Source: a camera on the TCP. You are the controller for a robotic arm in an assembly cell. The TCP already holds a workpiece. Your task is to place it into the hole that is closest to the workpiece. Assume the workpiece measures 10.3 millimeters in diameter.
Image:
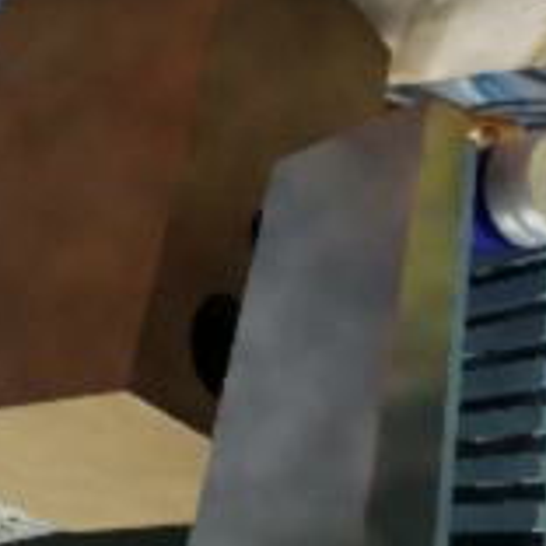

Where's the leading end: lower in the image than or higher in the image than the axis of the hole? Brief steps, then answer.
Leading end at (284, 239), hole at (225, 347)
Gap along the axis ≈ 6.3 mm
Pushed straight in, it lands at (240, 248)
Its miss has a component of 94.9 px up in the image
Scale that way ≈ 8.53 px/mm
Offset = 94.9 / 8.53 = 11.1 mm
Answer: Higher

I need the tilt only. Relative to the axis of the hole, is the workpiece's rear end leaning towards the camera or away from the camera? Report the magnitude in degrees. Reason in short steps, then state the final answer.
If it were straight, the workpiece would be seen about 57° from end-on
It's seen about 35° from end-on
Its rear end leans 57 - 35 = 22° towards the camera, so its leading end points away from the camera
Answer: 22° towards

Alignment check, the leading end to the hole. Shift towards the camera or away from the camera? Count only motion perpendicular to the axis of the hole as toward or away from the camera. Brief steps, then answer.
Leading end at (284, 239), hole at (225, 347)
Gap along the axis ≈ 6.3 mm
Pushed straight in, it lands at (240, 248)
Its miss has a component of 31.3 px away from the camera
Scale that way ≈ 5.12 px/mm
Offset = 31.3 / 5.12 = 6.1 mm
Answer: Towards

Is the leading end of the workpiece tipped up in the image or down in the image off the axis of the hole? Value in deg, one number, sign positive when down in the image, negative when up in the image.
-1
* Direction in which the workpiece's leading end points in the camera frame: [-0.70, 0.12, 0.71]
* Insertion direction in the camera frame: [-0.91, 0.16, 0.39]
